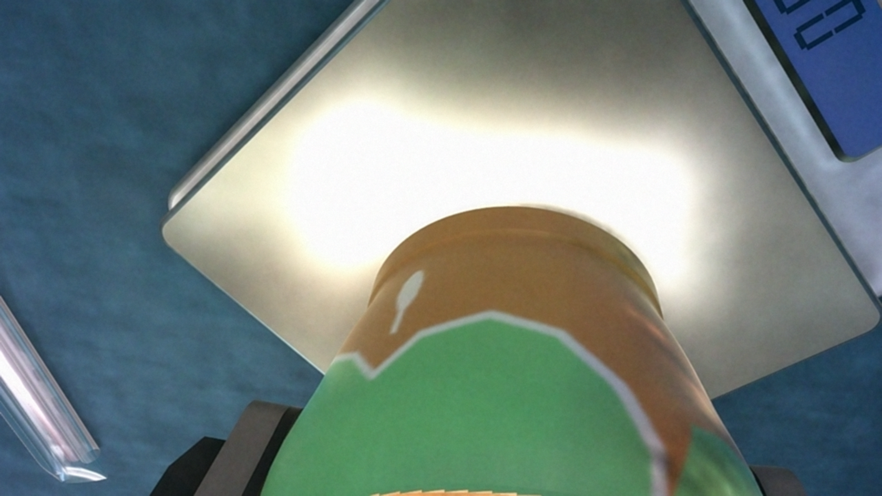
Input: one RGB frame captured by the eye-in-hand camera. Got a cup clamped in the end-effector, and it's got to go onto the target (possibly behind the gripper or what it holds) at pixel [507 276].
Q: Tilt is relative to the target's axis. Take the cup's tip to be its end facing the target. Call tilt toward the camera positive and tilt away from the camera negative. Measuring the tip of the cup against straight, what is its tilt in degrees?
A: +8°

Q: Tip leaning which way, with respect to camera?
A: Toward the camera.

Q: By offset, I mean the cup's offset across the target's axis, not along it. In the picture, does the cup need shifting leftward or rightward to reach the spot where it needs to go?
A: It needs shifting leftward.

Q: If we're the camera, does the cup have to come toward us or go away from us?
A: toward us
